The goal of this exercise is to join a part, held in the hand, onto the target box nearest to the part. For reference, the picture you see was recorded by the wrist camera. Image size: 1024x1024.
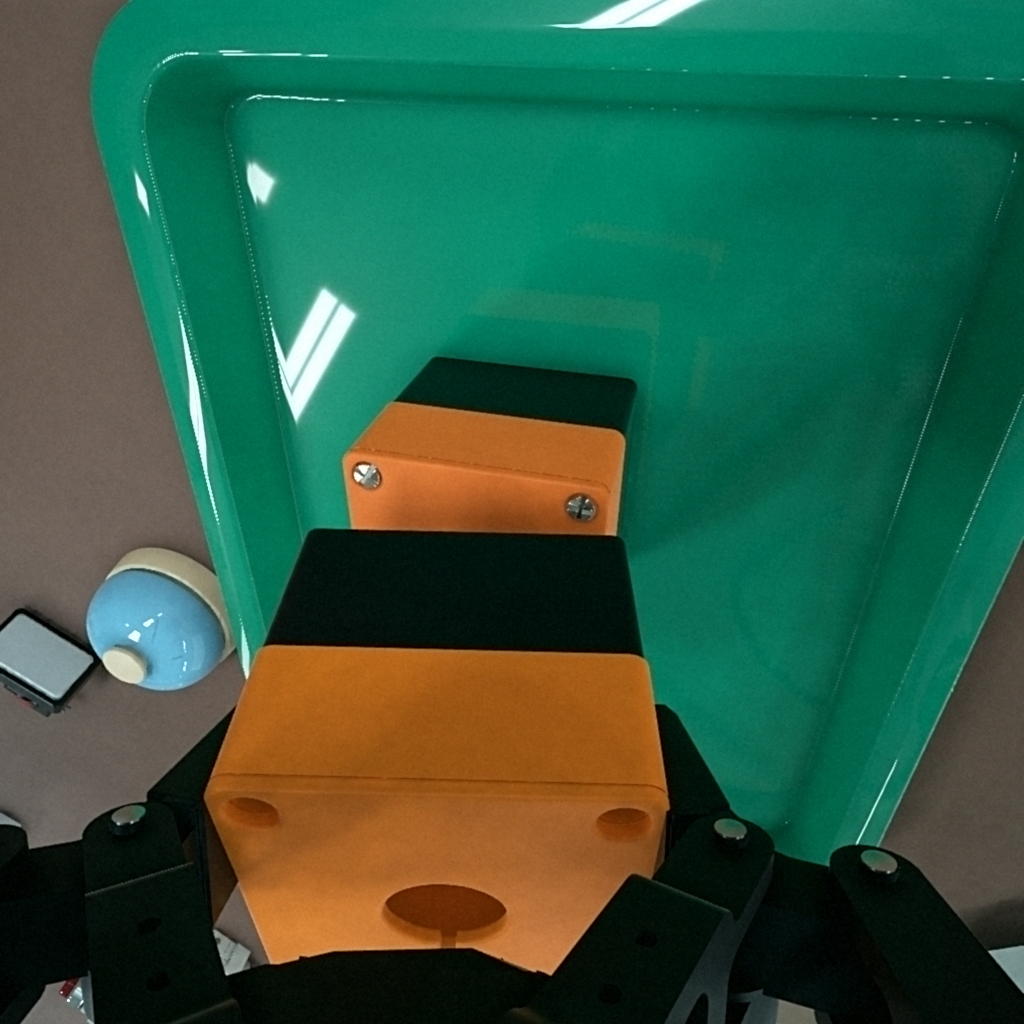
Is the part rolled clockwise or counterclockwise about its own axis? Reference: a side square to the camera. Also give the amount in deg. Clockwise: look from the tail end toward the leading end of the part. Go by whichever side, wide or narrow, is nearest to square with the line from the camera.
counterclockwise, 5°
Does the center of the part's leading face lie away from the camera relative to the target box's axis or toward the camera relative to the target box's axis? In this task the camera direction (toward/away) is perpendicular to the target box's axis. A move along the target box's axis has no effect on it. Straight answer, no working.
toward
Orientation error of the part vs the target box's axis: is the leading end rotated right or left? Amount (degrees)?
left, 13°
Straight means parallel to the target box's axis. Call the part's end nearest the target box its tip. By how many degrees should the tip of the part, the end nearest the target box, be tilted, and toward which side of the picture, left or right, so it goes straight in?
13° to the right
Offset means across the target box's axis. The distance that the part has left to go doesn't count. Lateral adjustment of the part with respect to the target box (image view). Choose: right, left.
Left
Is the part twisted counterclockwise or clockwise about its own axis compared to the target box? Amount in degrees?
clockwise, 1°
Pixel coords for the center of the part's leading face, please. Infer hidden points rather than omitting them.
(468, 648)
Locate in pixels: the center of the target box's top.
(473, 586)
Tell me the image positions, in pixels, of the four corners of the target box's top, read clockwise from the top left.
(338, 449), (610, 488), (591, 706), (368, 662)
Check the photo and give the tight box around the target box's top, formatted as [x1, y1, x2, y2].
[338, 449, 610, 706]
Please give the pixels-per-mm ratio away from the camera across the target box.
2.6
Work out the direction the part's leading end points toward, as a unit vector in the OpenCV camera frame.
[0.02, -0.61, 0.79]
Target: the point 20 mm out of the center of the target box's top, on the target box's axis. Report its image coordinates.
(451, 635)
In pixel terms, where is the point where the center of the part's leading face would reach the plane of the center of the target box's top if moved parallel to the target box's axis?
(498, 579)
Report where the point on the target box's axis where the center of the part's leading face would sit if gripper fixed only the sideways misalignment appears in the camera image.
(442, 655)
